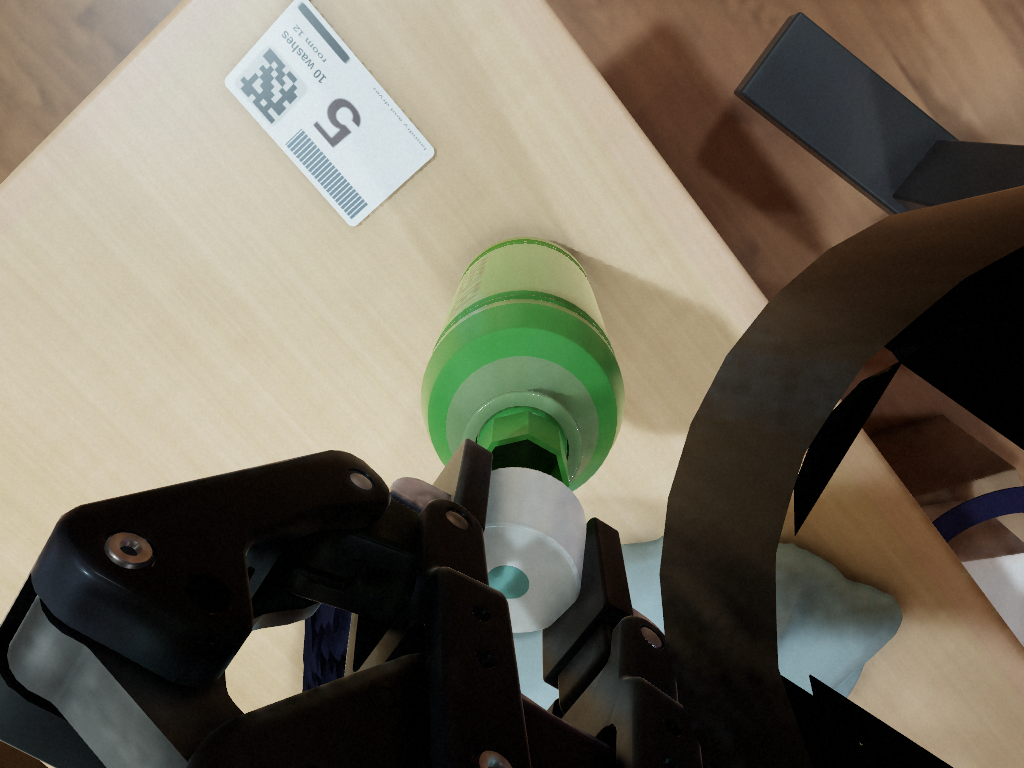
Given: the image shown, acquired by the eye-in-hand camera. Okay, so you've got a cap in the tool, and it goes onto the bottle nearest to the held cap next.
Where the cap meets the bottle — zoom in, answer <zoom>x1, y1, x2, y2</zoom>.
<zoom>400, 350, 640, 590</zoom>
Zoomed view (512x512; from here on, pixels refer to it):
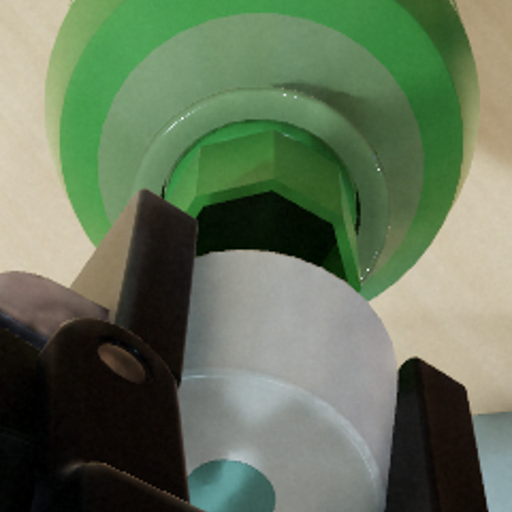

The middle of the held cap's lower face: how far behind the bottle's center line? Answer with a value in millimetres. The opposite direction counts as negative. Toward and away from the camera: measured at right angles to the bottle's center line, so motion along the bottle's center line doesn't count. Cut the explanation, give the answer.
-0.3

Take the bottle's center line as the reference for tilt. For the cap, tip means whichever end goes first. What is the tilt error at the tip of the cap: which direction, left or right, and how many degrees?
Right, 7°

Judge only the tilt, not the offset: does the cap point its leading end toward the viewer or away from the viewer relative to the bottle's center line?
Toward

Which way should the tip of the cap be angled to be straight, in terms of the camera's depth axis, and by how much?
Away from the camera, 11°

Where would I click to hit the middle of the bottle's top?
[258, 274]

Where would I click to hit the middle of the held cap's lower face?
[258, 361]

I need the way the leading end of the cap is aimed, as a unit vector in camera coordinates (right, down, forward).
[0.14, -0.49, 0.86]

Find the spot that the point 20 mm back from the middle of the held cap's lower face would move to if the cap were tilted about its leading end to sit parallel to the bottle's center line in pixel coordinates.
[256, 458]

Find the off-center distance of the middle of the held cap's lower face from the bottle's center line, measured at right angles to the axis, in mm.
0.3 mm
